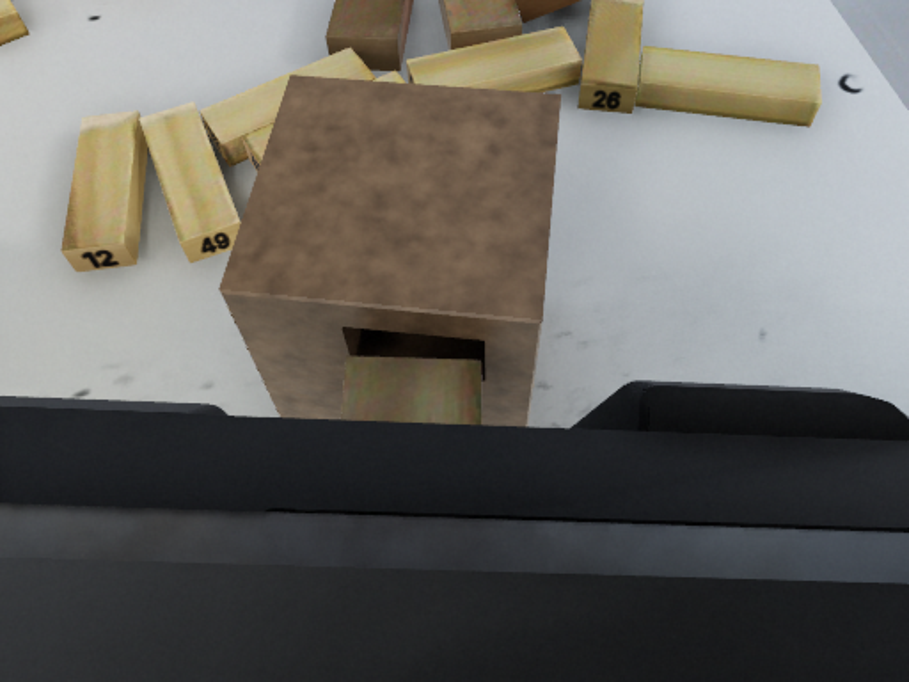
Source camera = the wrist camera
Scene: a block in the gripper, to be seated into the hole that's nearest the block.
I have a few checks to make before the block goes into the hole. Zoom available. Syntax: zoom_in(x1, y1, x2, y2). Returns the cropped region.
zoom_in(260, 210, 510, 460)
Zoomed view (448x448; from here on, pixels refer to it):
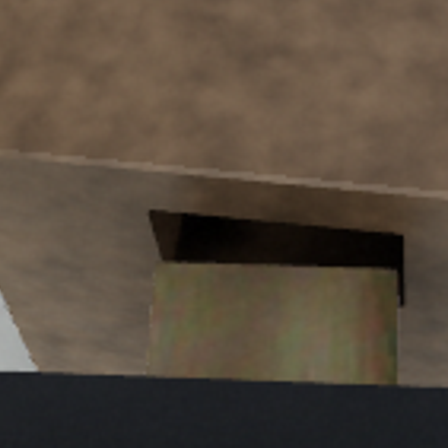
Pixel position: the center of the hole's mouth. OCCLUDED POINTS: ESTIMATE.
[280, 260]
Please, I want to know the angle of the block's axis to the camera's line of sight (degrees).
65°
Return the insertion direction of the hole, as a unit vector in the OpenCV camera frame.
[0.13, -0.85, 0.51]
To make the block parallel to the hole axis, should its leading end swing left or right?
Right
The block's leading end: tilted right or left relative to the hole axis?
Left
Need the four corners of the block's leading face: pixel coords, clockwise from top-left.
[154, 259], [400, 267], [390, 321], [163, 314]
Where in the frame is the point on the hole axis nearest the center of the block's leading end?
[274, 292]
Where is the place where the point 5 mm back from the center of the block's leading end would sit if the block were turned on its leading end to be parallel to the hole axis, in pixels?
[269, 338]
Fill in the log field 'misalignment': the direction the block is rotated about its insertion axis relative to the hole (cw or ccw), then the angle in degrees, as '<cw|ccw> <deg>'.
cw 4
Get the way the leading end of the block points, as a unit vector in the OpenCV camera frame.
[0.01, -0.89, 0.45]
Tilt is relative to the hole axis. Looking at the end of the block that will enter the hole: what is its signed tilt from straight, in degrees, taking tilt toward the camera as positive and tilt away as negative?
3°
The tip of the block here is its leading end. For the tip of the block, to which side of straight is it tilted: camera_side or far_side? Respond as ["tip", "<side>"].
["tip", "camera_side"]
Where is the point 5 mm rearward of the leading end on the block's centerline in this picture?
[275, 340]
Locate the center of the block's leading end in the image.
[277, 291]
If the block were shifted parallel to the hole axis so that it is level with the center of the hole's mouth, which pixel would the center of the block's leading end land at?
[283, 260]
